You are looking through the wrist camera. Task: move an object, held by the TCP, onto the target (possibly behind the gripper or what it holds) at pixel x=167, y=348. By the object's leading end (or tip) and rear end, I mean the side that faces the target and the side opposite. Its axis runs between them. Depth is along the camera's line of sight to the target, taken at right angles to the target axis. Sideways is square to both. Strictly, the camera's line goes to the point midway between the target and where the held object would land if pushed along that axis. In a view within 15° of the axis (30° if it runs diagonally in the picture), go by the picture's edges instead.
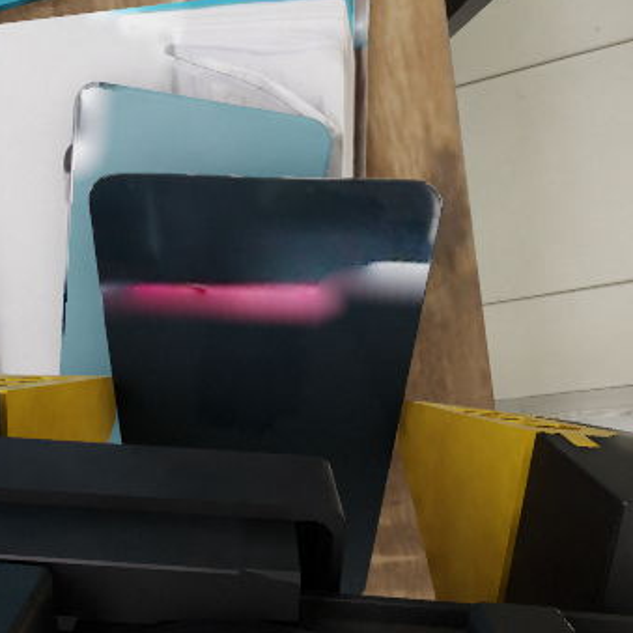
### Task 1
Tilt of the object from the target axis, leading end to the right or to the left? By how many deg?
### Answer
9° left

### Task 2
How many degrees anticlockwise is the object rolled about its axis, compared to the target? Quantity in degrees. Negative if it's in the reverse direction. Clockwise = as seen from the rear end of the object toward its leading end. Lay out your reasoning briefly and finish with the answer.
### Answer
Across its leading end, its midline runs from (121, 422) to (394, 437)
Matched to the target, that would run from (120, 407) to (389, 451)
So it's rolled about 8° anticlockwise
Final answer: 8

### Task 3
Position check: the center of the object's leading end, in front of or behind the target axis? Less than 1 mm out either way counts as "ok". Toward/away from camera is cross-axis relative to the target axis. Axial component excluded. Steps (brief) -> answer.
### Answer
Leading end at (255, 430), target at (167, 348)
Gap along the axis ≈ 15.8 mm
Pushed straight on, it lands at (262, 401)
Its miss has a component of 5.8 px away from the viewer
Scale that way ≈ 2.66 px/mm
Offset = 5.8 / 2.66 = 2.2 mm
Final answer: Behind

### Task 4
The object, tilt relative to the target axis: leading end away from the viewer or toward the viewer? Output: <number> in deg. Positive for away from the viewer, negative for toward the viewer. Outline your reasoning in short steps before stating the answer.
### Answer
Leading end at (255, 430)
10 mm back along its center line: (253, 456)
If it were straight, that would be at (250, 451)
The difference has a component of 3.3 px away from the viewer
At about 3.07 px/mm, that's 3.3 / 3.07 = 1.1 mm
Its rear end leans asin(1.1 / 10) = 6° that way, so its leading end points toward the viewer
Final answer: -6

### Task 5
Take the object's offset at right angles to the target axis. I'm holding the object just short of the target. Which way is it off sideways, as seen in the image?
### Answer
Right.

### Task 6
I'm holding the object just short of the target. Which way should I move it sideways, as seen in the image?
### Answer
Left.

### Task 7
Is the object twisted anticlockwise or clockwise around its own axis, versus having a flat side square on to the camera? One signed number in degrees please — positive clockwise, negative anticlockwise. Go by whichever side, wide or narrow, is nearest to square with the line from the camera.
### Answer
-1

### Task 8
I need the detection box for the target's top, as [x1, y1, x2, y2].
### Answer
[49, 75, 339, 561]

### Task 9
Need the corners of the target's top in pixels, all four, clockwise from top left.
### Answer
(72, 75), (339, 121), (242, 561), (49, 506)

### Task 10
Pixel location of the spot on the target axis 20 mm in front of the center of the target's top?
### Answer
(144, 377)

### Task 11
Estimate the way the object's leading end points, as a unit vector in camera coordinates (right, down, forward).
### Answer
[0.06, -0.41, 0.91]

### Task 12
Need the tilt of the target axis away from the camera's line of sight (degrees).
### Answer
31

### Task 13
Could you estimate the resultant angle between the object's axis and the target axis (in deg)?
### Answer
11
